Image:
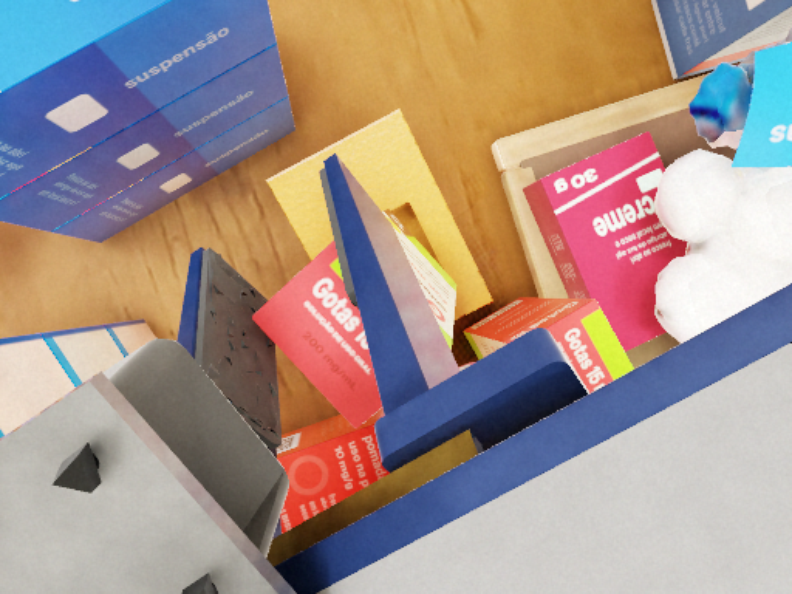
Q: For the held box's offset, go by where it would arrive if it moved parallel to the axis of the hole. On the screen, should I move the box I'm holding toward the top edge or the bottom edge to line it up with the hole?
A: top

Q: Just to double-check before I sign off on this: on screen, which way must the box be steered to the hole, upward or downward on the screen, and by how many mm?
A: Upward, 1.5 mm

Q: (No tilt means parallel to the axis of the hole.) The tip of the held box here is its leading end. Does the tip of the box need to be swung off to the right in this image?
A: No.

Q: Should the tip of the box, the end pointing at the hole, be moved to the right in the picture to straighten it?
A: No

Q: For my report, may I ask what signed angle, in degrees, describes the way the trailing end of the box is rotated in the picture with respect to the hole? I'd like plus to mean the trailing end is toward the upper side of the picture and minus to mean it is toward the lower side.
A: +5°

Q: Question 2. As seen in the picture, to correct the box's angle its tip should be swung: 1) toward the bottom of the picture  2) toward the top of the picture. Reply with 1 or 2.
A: 2

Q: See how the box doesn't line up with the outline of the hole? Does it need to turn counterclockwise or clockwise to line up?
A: clockwise

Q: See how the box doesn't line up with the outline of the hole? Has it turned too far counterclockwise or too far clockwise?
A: counterclockwise

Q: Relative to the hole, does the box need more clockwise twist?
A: Yes.
